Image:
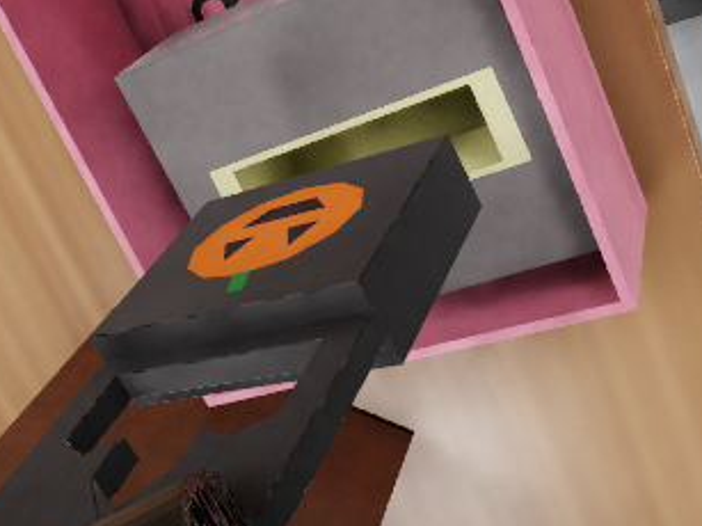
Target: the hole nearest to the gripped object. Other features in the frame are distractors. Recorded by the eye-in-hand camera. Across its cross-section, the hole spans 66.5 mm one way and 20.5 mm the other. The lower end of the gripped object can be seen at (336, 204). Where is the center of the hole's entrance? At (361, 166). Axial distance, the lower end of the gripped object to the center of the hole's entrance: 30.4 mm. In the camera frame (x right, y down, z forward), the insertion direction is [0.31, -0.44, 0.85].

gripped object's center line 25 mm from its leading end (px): (291, 268)
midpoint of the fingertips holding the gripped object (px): (200, 524)
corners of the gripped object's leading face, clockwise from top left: (206, 201), (448, 133), (483, 207), (242, 263)
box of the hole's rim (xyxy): [232, 83, 503, 239]
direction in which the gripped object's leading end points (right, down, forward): [0.39, -0.53, 0.76]
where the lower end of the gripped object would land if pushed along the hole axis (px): (371, 150)
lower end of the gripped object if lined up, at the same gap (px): (326, 221)
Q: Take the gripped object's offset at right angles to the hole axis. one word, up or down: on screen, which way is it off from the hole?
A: up
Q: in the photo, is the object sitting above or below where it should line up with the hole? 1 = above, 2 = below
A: 1
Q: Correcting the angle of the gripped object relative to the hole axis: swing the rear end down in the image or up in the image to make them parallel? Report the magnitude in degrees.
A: up, 7°
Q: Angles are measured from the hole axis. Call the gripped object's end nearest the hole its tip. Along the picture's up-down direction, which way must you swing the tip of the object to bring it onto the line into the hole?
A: Downward
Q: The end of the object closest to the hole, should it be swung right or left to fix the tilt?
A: It should be swung left.
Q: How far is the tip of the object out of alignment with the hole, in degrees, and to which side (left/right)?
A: 5 degrees, right
